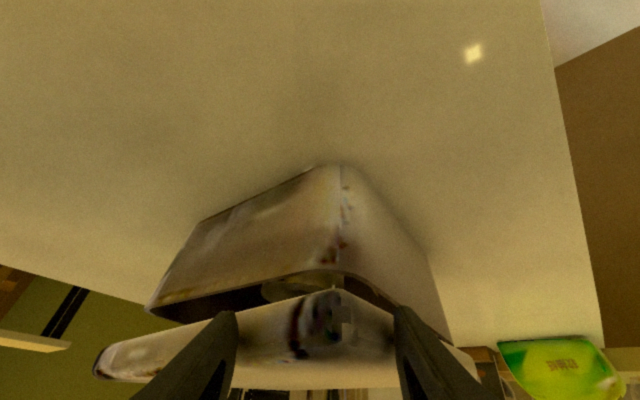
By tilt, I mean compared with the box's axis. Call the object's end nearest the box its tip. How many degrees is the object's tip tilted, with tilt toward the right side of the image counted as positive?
-4.9°
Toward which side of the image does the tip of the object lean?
Left
